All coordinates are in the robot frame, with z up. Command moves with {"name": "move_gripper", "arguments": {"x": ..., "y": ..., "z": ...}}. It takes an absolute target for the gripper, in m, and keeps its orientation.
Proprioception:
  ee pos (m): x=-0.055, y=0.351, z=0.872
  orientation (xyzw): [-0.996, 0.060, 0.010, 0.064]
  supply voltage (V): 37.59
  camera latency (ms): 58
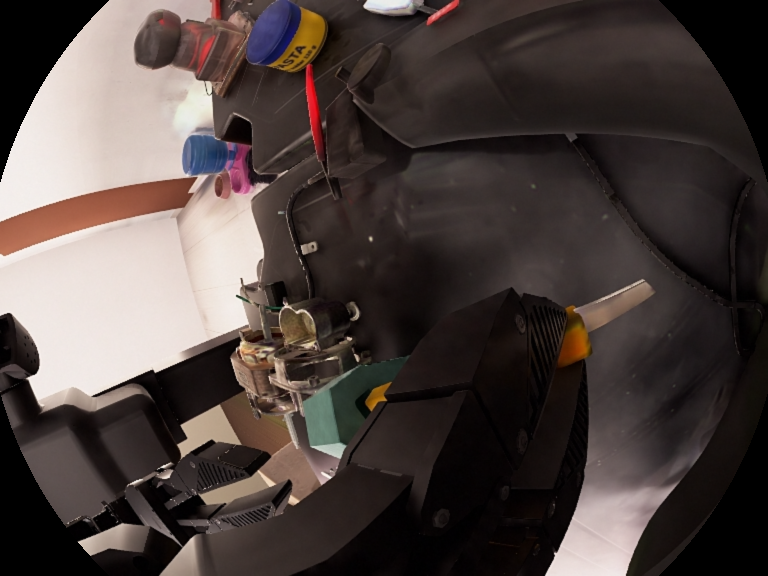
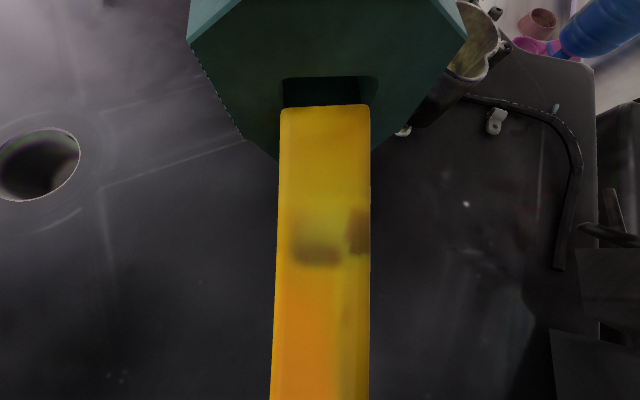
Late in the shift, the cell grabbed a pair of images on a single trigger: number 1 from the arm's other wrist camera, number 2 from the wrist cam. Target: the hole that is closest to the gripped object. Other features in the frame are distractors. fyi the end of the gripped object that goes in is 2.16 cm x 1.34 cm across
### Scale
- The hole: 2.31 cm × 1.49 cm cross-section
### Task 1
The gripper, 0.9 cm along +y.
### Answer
{"name": "move_gripper", "arguments": {"x": -0.055, "y": 0.360, "z": 0.872}}
